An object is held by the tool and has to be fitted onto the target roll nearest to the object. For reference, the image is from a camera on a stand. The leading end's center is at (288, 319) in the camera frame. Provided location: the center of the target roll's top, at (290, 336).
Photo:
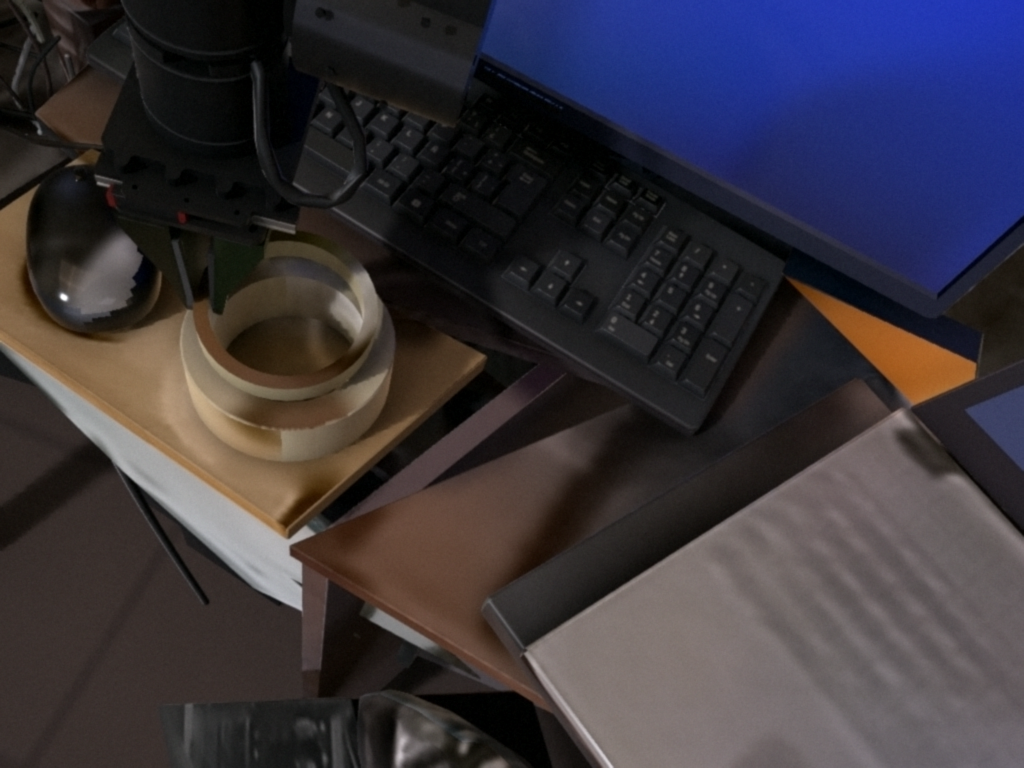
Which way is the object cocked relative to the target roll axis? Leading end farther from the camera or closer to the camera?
Farther

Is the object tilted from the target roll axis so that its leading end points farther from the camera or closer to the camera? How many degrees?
Farther, 7 degrees

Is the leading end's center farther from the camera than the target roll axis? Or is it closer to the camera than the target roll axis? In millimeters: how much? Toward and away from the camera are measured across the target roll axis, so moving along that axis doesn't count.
Farther, 5 mm
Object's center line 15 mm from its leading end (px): (287, 306)
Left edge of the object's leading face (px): (196, 320)
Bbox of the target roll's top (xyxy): [179, 253, 395, 430]
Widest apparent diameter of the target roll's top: 216 px
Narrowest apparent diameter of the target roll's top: 176 px
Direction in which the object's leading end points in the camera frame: [-0.21, 0.38, 0.90]
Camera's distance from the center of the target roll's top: 46.0 cm
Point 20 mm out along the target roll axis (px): (290, 315)
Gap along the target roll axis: 8 mm
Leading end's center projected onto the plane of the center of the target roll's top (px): (288, 328)
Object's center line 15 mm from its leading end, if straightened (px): (287, 303)
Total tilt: 7 degrees
